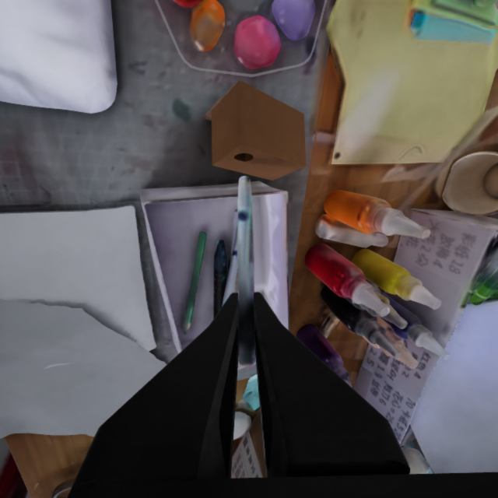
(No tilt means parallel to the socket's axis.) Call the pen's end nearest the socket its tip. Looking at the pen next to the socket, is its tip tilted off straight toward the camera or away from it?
Its tip is tilted off away from the camera.
